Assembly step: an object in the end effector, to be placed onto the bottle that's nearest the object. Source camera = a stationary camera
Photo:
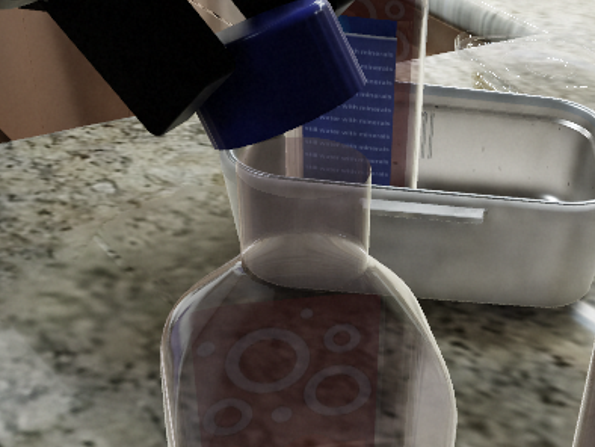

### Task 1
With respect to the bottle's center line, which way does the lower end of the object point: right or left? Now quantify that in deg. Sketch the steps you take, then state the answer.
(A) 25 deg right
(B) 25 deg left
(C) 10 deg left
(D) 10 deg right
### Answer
Lower end at [290, 112]
10 mm back along its center line: [265, 61]
If it were straight, that would be at [289, 60]
The difference has a component of 24.0 px left
At about 5.69 px/mm, that's 24.0 / 5.69 = 4.2 mm
Its back end leans asin(4.2 / 10) = 25° that way, so its lower end points right
Answer: A

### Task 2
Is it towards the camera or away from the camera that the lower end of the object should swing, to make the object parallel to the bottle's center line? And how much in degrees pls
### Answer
away, 13 deg
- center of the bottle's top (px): [304, 166]
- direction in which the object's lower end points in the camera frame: [0.34, 0.83, 0.44]
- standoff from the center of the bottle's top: 10.6 mm
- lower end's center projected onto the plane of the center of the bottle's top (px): [291, 163]
